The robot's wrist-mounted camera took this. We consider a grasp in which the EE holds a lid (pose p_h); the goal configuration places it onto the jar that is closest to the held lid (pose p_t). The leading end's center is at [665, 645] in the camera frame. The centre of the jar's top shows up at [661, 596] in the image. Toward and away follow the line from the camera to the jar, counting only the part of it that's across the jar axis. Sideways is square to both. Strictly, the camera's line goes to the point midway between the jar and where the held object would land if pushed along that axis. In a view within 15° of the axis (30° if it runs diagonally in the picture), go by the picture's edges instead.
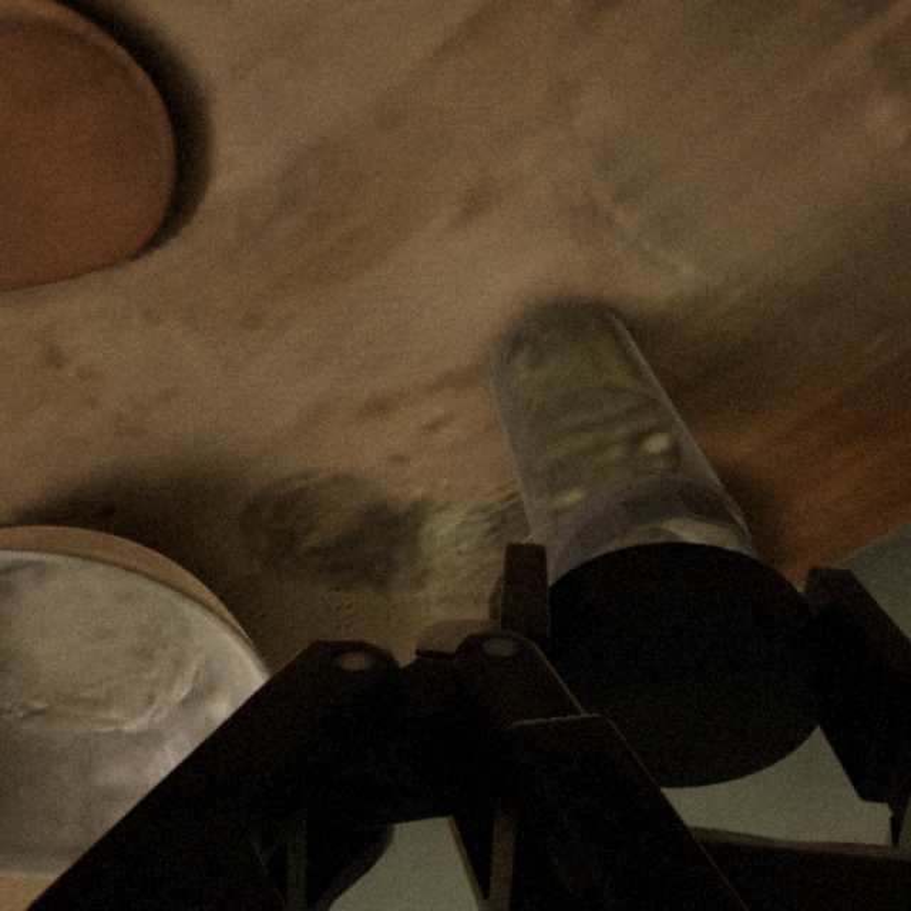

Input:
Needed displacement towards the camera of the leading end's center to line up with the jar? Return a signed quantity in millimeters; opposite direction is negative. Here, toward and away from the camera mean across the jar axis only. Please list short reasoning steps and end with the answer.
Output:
Leading end at [665, 645], jar at [661, 596]
Gap along the axis ≈ 27.8 mm
Pushed straight on, it lands at [622, 547]
Its miss has a component of 60.2 px nearer to the camera
Scale that way ≈ 3.45 px/mm
Offset = 60.2 / 3.45 = 17.4 mm
=> -17.4
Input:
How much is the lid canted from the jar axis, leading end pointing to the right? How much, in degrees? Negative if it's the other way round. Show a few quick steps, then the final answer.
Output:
Leading end at [665, 645]
10 mm back along its center line: [671, 690]
If it were straight, that would be at [684, 688]
The difference has a component of 13.2 px to the left
At about 5.93 px/mm, that's 13.2 / 5.93 = 2.2 mm
Its back end leans asin(2.2 / 10) = 13° that way, so its leading end points to the right
=> 13
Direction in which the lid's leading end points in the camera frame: [0.09, -0.60, 0.79]
